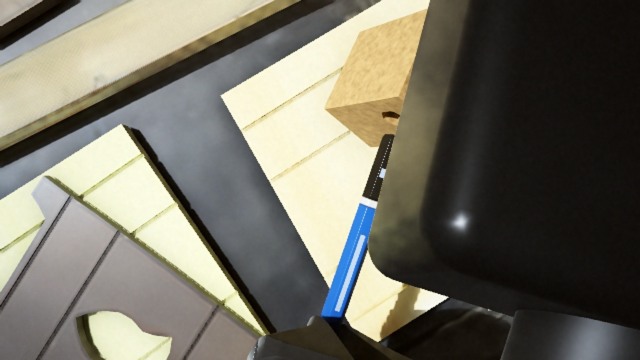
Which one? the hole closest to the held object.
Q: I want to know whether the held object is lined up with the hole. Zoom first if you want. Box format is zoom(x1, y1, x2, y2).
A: zoom(330, 80, 490, 240)
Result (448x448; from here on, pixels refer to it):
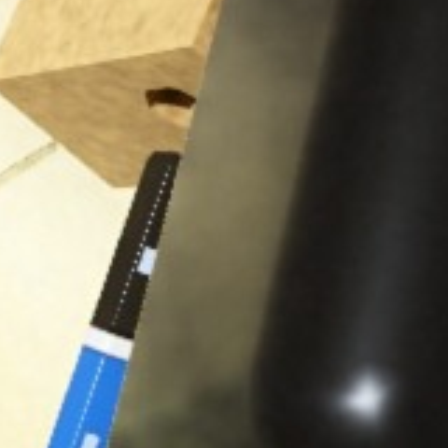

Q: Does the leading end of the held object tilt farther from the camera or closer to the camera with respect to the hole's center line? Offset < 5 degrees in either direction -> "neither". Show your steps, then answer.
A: If it were straight, the held object would be seen about 65° from end-on
It's seen about 85° from end-on
Its rear end leans 85 - 65 = 20° farther from the camera, so its leading end points closer to the camera
Final answer: Closer

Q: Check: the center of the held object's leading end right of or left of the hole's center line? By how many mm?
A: Right, 3.0 mm

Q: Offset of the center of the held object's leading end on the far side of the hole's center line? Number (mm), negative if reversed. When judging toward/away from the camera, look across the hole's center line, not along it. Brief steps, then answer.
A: Leading end at [183, 154], hole at [176, 106]
Gap along the axis ≈ 8.9 mm
Pushed straight in, it lands at [208, 93]
Its miss has a component of 24.3 px closer to the camera
Scale that way ≈ 3.77 px/mm
Offset = 24.3 / 3.77 = 6.4 mm
Final answer: -6.4
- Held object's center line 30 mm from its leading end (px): [101, 389]
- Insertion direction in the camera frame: [0.39, -0.87, 0.29]
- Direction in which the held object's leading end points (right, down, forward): [0.32, -0.95, -0.05]
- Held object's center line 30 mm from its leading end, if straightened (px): [91, 377]
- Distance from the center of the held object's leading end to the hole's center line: 7.1 mm
